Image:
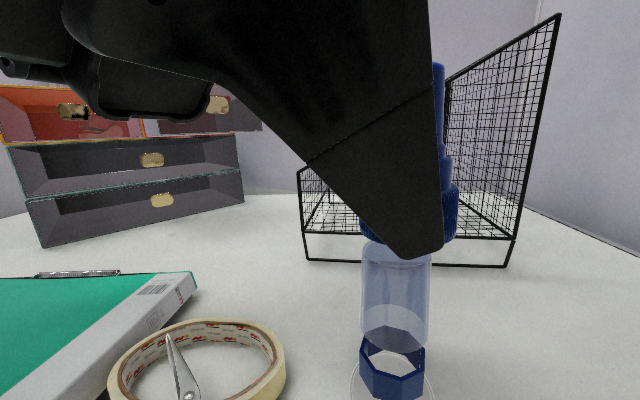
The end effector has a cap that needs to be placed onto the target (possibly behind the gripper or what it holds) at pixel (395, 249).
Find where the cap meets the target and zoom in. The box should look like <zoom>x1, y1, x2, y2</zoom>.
<zoom>330, 170, 480, 320</zoom>
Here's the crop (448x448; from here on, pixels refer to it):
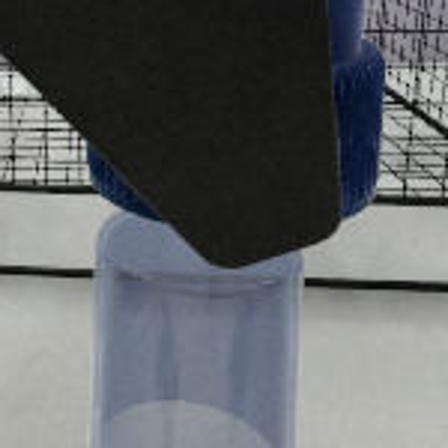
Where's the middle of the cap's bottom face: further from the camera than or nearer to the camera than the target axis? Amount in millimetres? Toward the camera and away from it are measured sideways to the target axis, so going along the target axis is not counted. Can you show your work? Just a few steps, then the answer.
Leading end at (224, 175), target at (196, 236)
Gap along the axis ≈ 5.8 mm
Pushed straight on, it lands at (221, 226)
Its miss has a component of 12.6 px further from the camera
Scale that way ≈ 4.21 px/mm
Offset = 12.6 / 4.21 = 3.0 mm
Final answer: 3.0 mm further
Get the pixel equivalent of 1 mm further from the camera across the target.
4.3
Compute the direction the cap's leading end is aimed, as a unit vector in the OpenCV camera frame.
[0.07, 0.96, 0.26]
